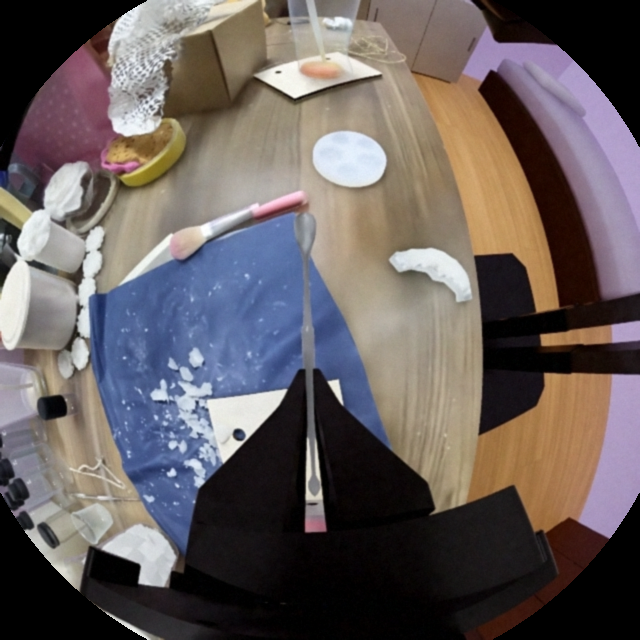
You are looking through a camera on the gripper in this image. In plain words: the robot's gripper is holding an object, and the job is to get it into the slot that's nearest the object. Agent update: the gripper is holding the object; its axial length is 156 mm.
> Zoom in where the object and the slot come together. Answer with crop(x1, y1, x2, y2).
crop(250, 460, 350, 560)
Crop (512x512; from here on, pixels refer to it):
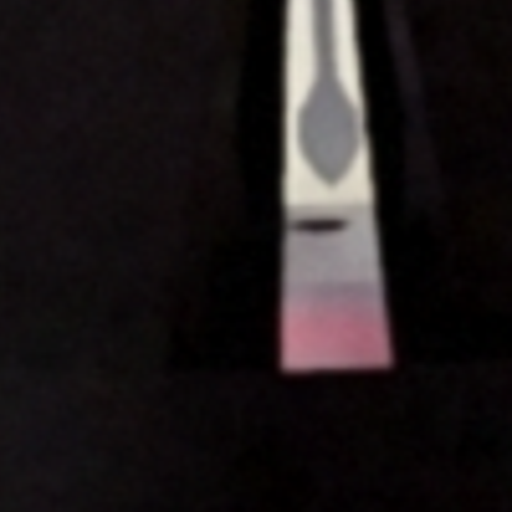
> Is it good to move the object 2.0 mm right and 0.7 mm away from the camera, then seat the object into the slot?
Not yet. That move goes the wrong way. Tilt the object's tail end 4.3 degrees toward the camera, pivoting on its leading end. Shift the object 2.0 mm left and 0.7 mm away from the camera. Then push it straight in.
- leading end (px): (332, 188)
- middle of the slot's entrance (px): (318, 225)
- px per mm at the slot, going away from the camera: 6.1
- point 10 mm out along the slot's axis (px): (314, 182)
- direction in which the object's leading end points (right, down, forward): [0.02, 0.99, 0.17]
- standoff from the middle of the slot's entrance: 9.6 mm
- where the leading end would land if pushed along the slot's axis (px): (335, 228)
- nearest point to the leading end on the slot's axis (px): (314, 184)
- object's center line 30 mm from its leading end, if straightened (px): (319, 32)
